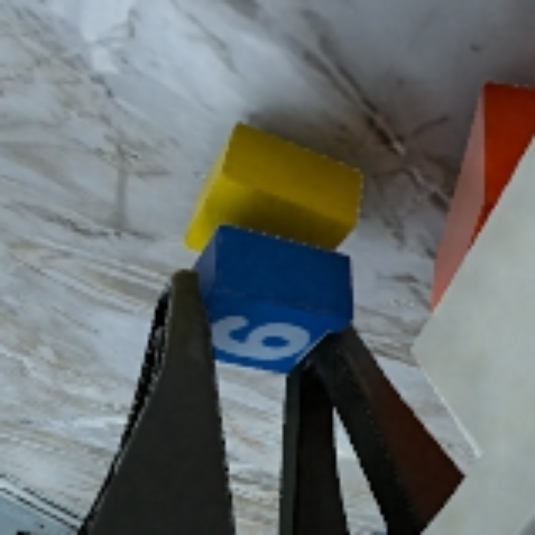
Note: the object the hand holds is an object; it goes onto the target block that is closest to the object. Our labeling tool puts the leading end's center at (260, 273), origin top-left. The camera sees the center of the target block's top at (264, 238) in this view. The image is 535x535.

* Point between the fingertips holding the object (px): (252, 298)
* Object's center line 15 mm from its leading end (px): (259, 338)
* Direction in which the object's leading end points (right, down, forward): [0.04, -0.80, 0.60]
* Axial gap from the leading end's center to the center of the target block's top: 6.4 mm
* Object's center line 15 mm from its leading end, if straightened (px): (246, 336)
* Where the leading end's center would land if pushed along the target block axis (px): (266, 248)
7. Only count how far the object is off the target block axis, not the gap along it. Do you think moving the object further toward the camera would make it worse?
No
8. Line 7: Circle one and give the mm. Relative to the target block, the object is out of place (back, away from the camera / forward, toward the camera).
Back, away from the camera, 3.1 mm
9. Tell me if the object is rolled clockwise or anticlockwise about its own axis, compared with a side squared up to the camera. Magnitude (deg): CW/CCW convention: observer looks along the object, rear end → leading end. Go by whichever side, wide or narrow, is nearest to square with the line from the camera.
Clockwise, 21.9°
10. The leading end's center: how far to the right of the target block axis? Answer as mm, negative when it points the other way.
0.8
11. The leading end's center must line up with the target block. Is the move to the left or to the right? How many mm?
Left, 0.8 mm
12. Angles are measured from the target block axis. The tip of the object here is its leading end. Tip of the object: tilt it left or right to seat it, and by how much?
Right by 9.9°
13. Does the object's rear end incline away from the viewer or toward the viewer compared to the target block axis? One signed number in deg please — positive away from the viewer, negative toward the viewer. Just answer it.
-0.9
